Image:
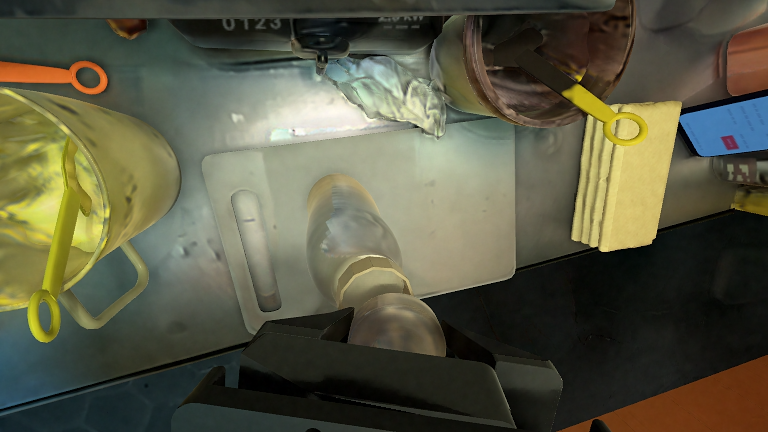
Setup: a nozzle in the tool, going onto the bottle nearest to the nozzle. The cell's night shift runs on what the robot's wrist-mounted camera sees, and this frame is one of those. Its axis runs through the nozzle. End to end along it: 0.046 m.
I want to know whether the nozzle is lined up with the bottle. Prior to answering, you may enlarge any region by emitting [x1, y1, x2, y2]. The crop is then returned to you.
[300, 260, 470, 430]
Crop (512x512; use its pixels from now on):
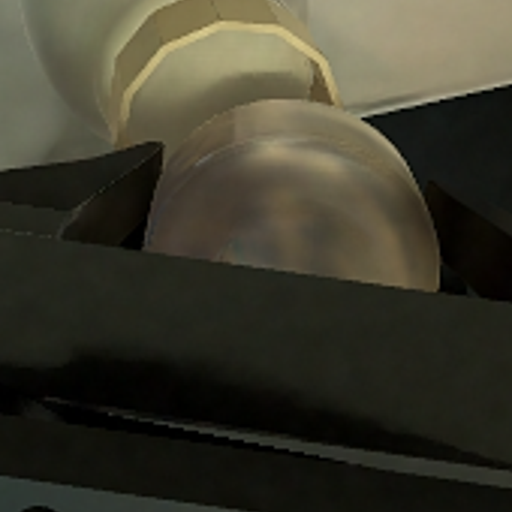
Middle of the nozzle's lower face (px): [286, 220]
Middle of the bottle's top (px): [231, 128]
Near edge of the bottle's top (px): [192, 30]
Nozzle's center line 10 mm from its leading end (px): [285, 251]
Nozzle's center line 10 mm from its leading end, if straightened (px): [302, 258]
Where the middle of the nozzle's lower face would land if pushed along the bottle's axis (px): [271, 184]
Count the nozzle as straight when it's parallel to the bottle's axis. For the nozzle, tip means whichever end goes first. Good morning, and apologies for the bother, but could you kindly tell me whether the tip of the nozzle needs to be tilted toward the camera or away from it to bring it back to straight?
Toward
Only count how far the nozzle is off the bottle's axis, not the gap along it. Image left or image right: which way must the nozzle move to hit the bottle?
Image left
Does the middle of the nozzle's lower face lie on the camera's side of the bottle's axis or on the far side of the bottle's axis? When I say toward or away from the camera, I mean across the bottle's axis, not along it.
Far side
